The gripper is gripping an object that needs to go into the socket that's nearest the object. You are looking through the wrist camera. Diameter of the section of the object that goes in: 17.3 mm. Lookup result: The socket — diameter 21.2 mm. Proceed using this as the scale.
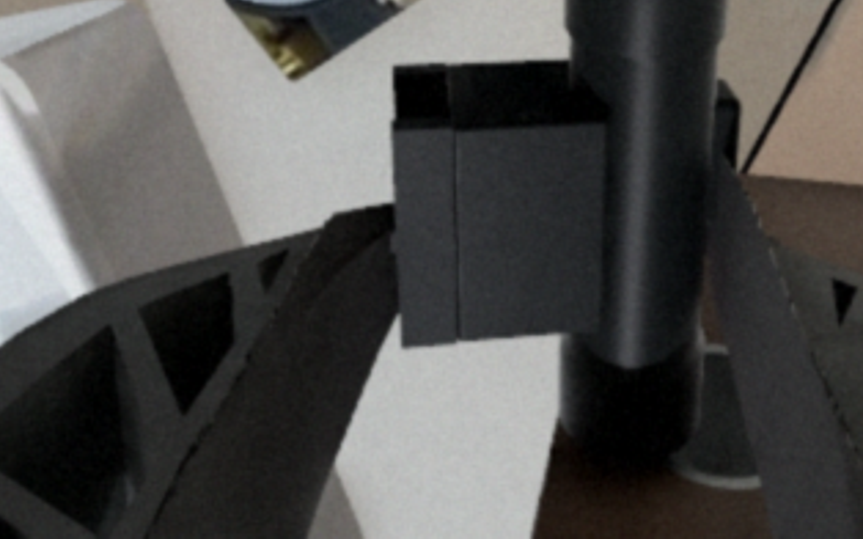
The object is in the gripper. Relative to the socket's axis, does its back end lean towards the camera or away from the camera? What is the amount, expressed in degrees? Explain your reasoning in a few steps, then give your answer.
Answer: If it were straight, the object would be seen about 46° from end-on
It's seen about 48° from end-on
Its back end leans 48 - 46 = 2° away from the camera, so its leading end points towards the camera
So: away, 2 deg
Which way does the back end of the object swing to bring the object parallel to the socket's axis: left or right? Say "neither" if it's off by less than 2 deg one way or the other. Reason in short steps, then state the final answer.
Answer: Leading end at (628, 415)
50 mm back along its center line: (644, 41)
If it were straight, that would be at (647, 48)
The difference has a component of 4.0 px left
At about 9.39 px/mm, that's 4.0 / 9.39 = 0.4 mm
Its back end leans asin(0.4 / 50) = 0° that way
So: neither
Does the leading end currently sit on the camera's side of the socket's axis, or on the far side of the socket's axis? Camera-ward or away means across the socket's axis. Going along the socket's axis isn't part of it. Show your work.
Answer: Leading end at (628, 415), socket at (722, 410)
Gap along the axis ≈ 1.4 mm
Pushed straight in, it lands at (628, 424)
Its miss has a component of 25.1 px towards the camera
Scale that way ≈ 5.92 px/mm
Offset = 25.1 / 5.92 = 4.2 mm
So: camera's side
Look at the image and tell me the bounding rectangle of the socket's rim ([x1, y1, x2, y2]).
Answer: [638, 352, 808, 478]
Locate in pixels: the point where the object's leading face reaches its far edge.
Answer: (634, 368)
